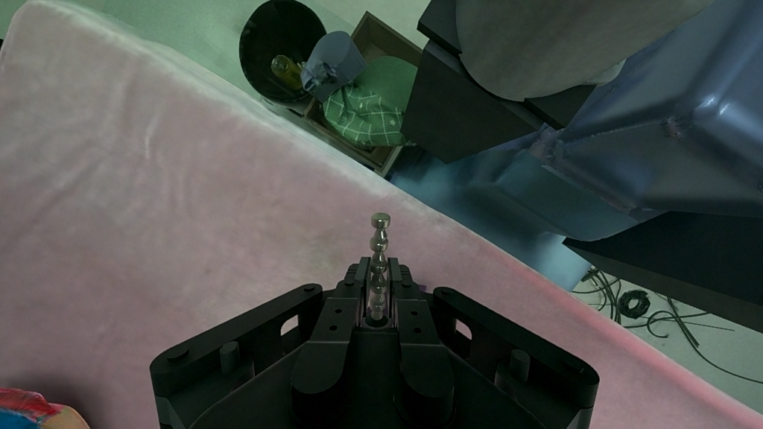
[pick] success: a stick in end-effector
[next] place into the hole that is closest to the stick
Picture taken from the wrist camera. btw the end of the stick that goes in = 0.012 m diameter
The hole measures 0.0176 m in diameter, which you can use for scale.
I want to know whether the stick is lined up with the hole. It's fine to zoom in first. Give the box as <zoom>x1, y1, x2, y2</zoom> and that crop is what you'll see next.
<zoom>320, 220, 430, 330</zoom>
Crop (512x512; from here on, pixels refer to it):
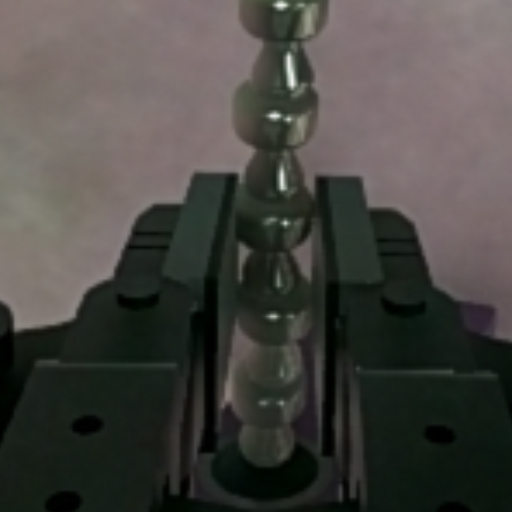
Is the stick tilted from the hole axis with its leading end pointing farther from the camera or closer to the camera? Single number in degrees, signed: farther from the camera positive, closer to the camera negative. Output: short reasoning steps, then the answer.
If it were straight, the stick would be seen about 59° from end-on
It's seen about 42° from end-on
Its rear end leans 59 - 42 = 17° closer to the camera, so its leading end points farther from the camera
=> 17
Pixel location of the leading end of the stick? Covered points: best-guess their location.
(266, 449)
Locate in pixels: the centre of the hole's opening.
(264, 467)
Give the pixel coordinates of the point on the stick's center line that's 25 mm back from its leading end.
(269, 327)
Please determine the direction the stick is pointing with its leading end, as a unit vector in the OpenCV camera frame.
[-0.02, 0.92, 0.40]
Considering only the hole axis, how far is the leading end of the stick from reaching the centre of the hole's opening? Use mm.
3.2 mm
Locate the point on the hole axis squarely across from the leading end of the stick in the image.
(265, 448)
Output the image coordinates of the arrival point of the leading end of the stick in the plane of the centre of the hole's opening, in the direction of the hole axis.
(266, 467)
